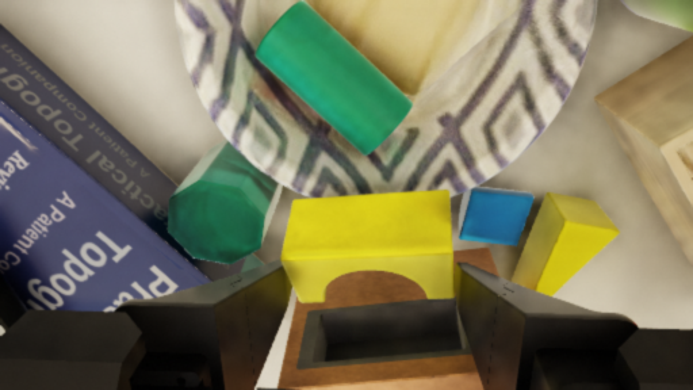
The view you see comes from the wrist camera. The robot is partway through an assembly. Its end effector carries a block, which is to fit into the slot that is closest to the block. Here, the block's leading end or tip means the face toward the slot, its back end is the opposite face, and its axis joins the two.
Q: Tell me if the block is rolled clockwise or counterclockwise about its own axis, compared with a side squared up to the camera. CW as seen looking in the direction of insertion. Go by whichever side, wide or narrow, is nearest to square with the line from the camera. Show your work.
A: Across its leading end, its midline runs from [304, 272] to [453, 267]
Square to the camera, that would run from [304, 287] to [450, 253]
So it's rolled about 13° clockwise
Answer: Clockwise

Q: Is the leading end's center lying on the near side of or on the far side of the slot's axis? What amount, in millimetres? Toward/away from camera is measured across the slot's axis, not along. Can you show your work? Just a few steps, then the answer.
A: Leading end at [377, 270], slot at [387, 330]
Gap along the axis ≈ 30.4 mm
Pushed straight in, it lands at [386, 329]
Its miss has a component of 1.0 px to the far side
Scale that way ≈ 1.56 px/mm
Offset = 1.0 / 1.56 = 0.6 mm
Answer: Far side, 0.6 mm

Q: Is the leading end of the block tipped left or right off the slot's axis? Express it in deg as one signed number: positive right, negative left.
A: 2

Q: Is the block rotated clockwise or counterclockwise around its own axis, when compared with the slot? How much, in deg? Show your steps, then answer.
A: Across its leading end, its midline runs from [304, 272] to [453, 267]
Matched to the slot, that would run from [304, 278] to [452, 261]
So it's rolled about 5° clockwise
Answer: Clockwise, 5°

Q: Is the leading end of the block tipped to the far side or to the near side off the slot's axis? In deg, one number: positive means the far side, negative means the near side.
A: 21

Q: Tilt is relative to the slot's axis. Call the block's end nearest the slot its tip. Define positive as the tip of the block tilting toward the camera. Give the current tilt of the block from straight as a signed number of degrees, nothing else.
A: -21
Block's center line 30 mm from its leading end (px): [366, 223]
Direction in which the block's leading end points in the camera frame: [0.18, 0.67, 0.72]
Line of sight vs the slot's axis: 50°
